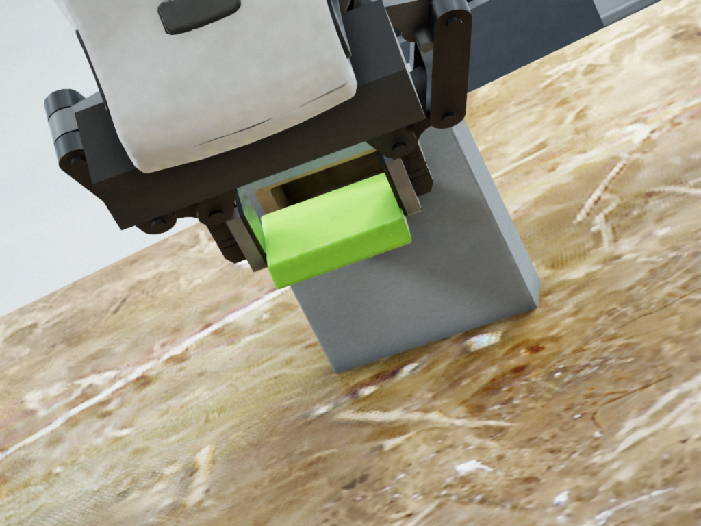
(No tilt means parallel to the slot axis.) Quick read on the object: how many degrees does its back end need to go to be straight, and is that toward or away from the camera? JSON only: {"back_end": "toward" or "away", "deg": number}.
{"back_end": "away", "deg": 11}

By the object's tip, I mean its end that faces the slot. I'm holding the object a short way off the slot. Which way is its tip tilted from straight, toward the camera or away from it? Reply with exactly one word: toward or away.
away

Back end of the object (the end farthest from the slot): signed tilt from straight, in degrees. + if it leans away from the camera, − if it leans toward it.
-11°

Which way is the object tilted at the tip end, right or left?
Left

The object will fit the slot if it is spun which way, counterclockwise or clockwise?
counterclockwise

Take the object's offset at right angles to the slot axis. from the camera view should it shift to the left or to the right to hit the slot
to the right

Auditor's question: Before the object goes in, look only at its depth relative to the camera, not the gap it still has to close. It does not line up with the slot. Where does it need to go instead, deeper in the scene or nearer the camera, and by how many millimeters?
Nearer the camera, 4.1 mm
